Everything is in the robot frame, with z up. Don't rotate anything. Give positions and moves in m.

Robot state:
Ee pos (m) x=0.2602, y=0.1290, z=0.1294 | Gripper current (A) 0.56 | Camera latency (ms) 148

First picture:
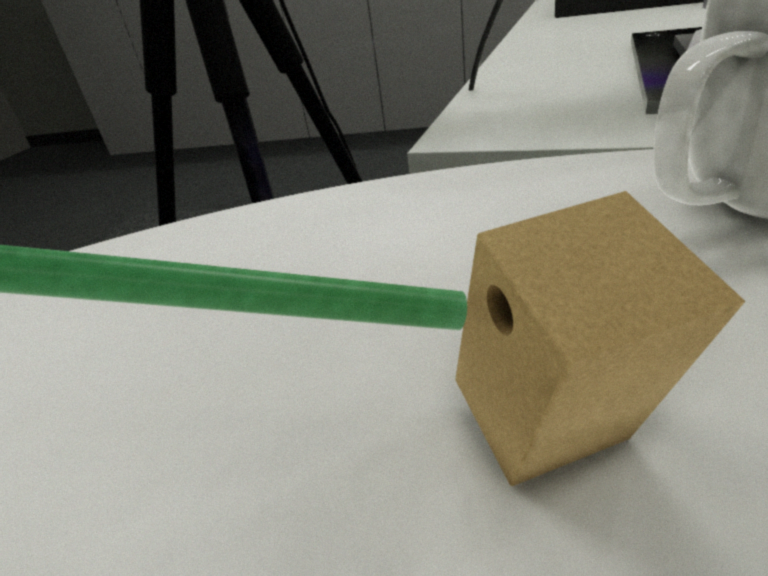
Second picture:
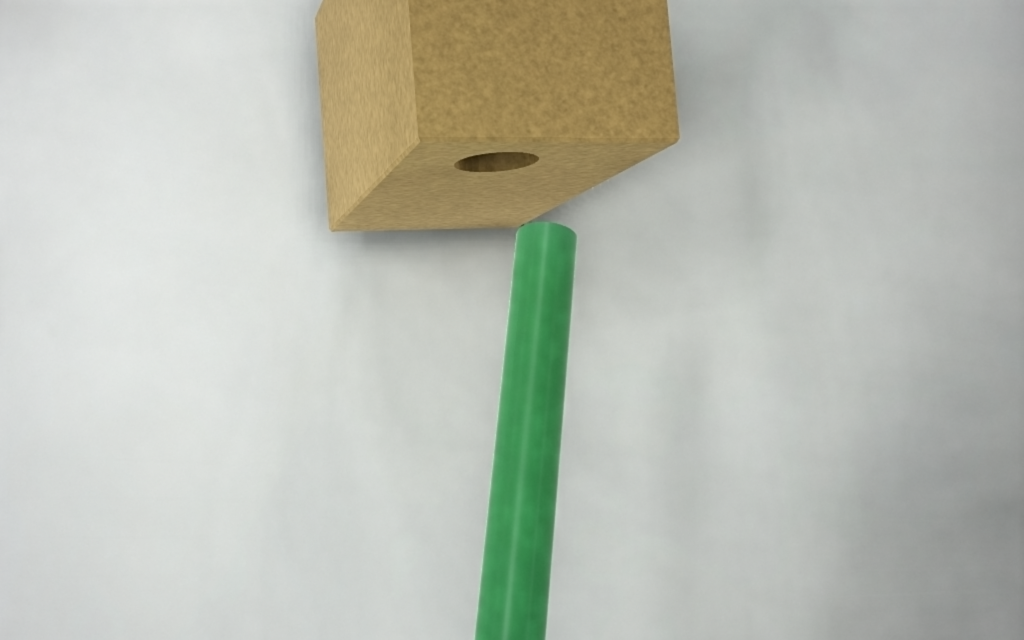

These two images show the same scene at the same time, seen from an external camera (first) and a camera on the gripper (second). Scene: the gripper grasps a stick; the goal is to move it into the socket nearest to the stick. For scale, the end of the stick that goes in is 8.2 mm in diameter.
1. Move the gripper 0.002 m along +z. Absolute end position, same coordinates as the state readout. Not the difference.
x=0.2602, y=0.1290, z=0.1314
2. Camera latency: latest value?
148 ms
